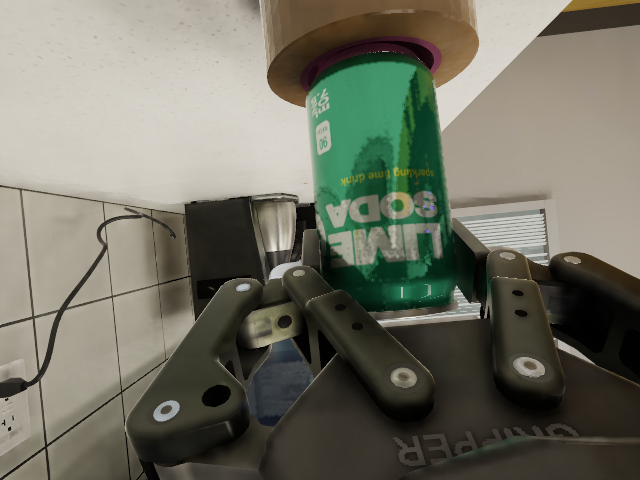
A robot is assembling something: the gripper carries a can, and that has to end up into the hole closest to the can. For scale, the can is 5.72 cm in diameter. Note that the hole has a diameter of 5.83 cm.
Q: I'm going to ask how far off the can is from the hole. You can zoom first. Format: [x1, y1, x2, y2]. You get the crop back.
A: [140, 0, 530, 390]
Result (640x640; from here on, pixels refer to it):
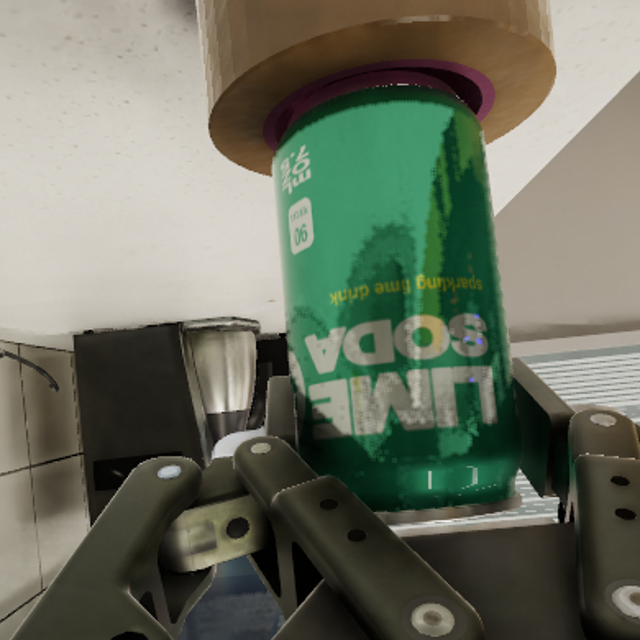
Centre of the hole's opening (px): (375, 122)
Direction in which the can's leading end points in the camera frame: [-0.09, -0.99, 0.10]
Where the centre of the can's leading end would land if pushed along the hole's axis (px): (370, 115)
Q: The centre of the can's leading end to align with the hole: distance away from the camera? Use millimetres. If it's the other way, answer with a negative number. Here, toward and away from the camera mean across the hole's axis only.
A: 5.6
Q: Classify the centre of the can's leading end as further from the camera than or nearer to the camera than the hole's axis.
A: Nearer
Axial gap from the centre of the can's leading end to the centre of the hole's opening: 2.3 mm
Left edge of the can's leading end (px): (287, 138)
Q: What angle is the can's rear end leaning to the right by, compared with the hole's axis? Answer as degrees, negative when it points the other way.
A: 0
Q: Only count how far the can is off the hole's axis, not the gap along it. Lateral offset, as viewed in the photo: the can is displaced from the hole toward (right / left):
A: Left
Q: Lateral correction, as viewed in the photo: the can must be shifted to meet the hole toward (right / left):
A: Right
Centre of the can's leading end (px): (371, 123)
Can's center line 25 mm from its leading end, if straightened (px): (380, 213)
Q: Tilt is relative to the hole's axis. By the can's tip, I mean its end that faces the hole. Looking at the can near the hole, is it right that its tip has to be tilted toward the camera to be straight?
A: Yes
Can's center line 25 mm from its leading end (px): (380, 210)
